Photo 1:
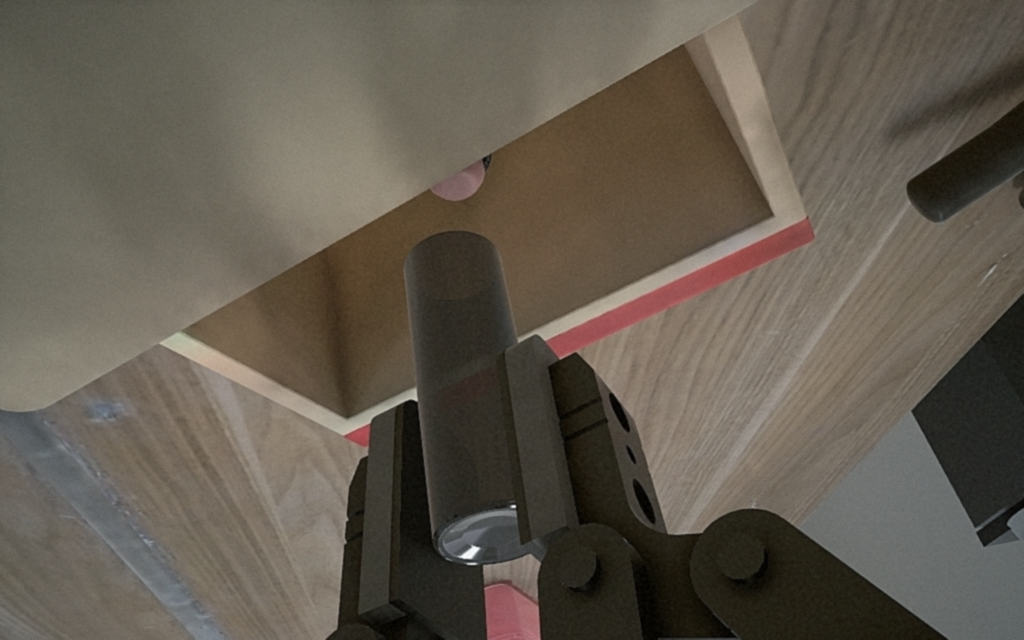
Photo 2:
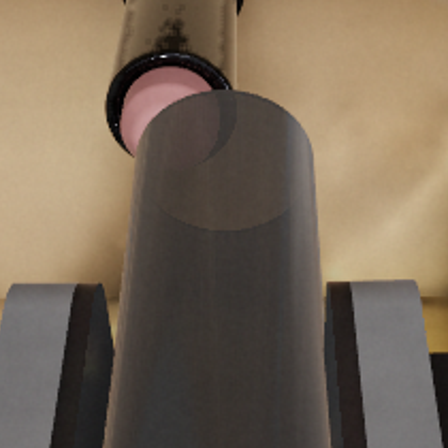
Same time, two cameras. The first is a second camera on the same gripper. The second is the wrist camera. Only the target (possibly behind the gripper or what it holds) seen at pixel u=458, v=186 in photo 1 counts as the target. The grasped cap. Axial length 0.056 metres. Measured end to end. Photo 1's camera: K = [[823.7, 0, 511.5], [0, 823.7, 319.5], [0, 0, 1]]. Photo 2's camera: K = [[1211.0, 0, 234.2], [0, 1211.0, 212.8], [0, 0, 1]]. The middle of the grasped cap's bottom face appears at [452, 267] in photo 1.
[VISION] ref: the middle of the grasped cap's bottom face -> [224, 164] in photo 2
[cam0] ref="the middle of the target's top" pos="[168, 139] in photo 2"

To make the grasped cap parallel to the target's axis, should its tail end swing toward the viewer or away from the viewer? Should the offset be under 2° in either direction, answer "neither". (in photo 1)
away
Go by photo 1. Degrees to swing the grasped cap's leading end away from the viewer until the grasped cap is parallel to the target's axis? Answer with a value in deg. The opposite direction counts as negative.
-7
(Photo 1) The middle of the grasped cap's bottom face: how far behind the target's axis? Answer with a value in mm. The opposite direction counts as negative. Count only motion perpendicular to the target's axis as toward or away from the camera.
6.6
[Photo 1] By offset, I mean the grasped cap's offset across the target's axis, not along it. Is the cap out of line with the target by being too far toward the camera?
No
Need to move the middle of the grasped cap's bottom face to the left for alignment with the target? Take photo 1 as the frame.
no
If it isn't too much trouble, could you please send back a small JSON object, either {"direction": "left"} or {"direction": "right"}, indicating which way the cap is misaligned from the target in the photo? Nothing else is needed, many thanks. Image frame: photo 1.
{"direction": "left"}
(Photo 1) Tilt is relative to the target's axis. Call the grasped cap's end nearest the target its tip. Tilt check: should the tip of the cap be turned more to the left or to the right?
left
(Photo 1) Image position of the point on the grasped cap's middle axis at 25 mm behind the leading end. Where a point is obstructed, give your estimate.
[469, 369]
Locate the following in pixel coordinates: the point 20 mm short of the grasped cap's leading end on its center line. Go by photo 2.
[221, 294]
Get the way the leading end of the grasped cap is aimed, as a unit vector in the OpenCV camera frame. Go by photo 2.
[0.01, -0.63, 0.78]
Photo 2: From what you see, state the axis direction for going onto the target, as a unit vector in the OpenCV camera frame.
[-0.01, -0.53, 0.85]
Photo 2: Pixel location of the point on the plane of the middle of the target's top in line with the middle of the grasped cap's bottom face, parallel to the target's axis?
[224, 104]
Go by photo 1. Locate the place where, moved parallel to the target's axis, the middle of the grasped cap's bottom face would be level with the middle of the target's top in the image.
[441, 214]
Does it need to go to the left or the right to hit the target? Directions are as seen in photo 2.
left
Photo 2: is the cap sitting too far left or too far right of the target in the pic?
too far right
